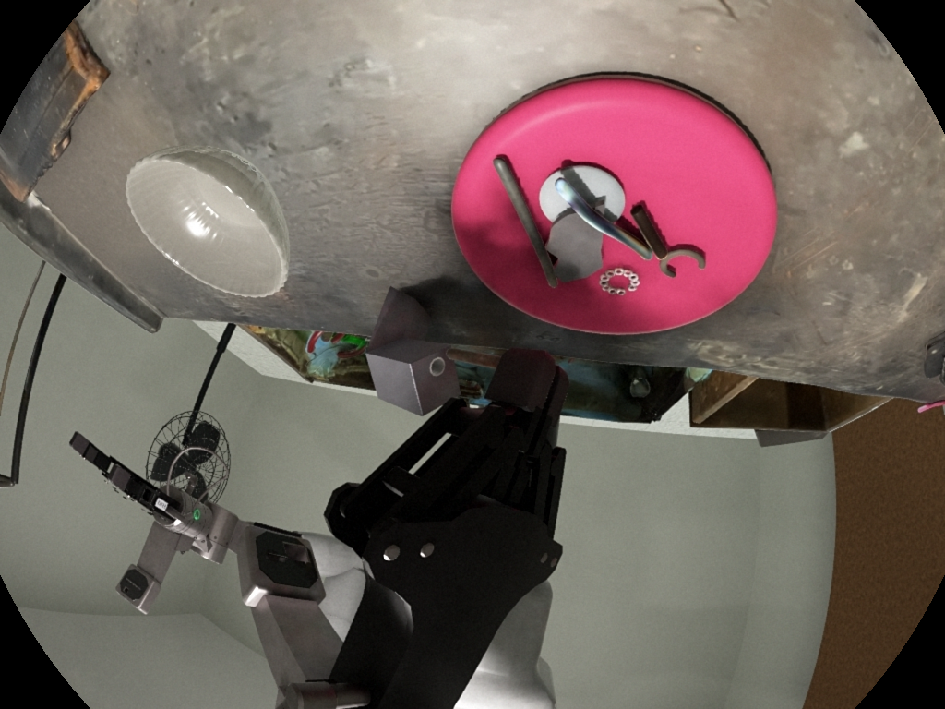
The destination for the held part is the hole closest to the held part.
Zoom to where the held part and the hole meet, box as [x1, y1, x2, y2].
[420, 310, 520, 410]
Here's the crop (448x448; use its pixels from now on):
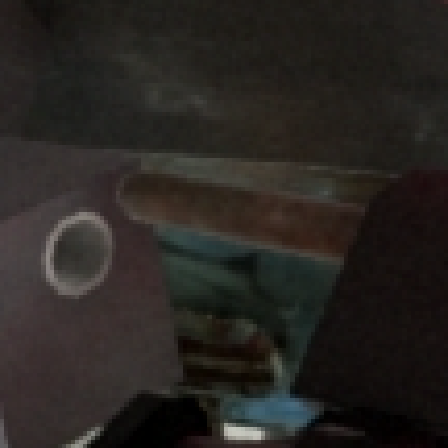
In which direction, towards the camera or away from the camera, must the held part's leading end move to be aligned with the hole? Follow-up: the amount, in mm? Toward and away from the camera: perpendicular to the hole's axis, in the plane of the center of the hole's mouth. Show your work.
Leading end at (127, 191), hole at (79, 254)
Gap along the axis ≈ 1.8 mm
Pushed straight in, it lands at (114, 189)
Its miss has a component of 21.8 px away from the camera
Scale that way ≈ 7.92 px/mm
Offset = 21.8 / 7.92 = 2.8 mm
Answer: Towards, 2.8 mm
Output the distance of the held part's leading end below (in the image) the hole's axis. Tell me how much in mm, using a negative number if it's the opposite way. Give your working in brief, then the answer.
Leading end at (127, 191), hole at (79, 254)
Gap along the axis ≈ 1.8 mm
Pushed straight in, it lands at (114, 189)
Its miss has a component of 70.1 px up in the image
Scale that way ≈ 10.47 px/mm
Offset = 70.1 / 10.47 = 6.7 mm
Answer: -6.7
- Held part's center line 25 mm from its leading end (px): (320, 225)
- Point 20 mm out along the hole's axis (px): (226, 286)
